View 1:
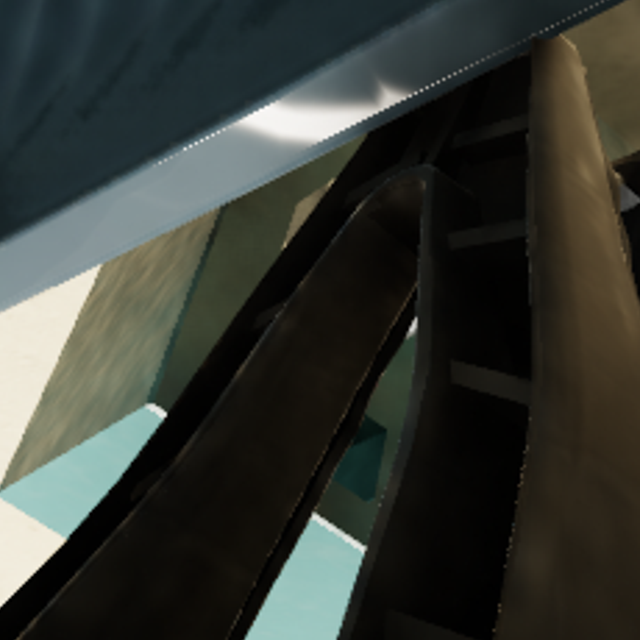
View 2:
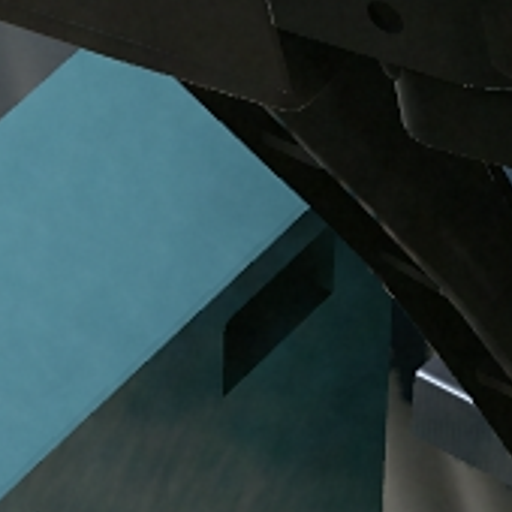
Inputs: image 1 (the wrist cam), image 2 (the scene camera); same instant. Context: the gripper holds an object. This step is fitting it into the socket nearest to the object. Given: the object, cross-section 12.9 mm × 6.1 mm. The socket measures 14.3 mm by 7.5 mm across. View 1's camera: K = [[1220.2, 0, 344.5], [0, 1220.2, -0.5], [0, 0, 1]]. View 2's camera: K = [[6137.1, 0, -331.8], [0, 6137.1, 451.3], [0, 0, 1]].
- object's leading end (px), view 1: x=346, y=276
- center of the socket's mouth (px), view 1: x=319, y=424
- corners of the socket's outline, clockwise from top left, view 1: x=268, y=344, x=387, y=429, x=372, y=506, x=245, y=418
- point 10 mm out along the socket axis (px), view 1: x=398, y=384
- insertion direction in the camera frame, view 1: [-0.65, 0.52, 0.55]
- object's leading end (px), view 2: x=461, y=357
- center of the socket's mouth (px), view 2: x=279, y=308
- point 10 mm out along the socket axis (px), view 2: x=391, y=362
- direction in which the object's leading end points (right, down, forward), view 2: [-0.77, -0.43, 0.48]
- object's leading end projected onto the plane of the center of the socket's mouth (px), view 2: x=339, y=298
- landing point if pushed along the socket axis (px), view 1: x=263, y=325
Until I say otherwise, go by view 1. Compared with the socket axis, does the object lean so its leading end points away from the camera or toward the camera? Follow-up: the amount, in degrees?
toward, 1.1°
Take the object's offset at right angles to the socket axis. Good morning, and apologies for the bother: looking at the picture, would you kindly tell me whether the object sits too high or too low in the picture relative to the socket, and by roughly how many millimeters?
Too high, by 9.6 mm
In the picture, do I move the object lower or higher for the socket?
Move it lower in the picture.
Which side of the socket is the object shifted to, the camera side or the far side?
The camera side, 0.7 mm.
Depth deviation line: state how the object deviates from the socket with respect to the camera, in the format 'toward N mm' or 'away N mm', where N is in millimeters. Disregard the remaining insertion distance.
toward 0.7 mm
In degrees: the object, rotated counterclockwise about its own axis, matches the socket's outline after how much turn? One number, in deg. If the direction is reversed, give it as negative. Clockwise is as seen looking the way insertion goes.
0.9
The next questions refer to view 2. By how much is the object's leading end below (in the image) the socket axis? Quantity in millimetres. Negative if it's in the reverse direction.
-2.6
